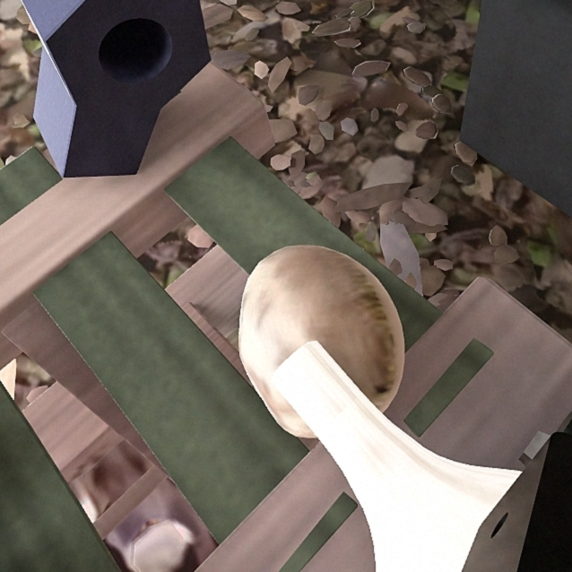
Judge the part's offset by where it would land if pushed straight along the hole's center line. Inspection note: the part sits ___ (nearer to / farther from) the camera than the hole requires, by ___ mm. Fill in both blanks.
Farther from, 2.9 mm
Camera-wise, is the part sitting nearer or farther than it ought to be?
farther
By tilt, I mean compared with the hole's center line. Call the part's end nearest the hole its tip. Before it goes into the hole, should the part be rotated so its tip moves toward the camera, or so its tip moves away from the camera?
It should be rotated so its tip moves away from the camera.
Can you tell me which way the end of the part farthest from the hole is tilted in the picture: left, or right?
Right
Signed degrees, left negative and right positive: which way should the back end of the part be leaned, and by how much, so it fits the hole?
-9°
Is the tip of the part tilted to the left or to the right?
The tip is tilted to the left.
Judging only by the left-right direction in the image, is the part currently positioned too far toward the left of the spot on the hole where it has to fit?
Yes
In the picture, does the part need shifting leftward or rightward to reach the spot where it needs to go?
It needs shifting rightward.
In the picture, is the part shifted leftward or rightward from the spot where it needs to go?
It's shifted leftward.
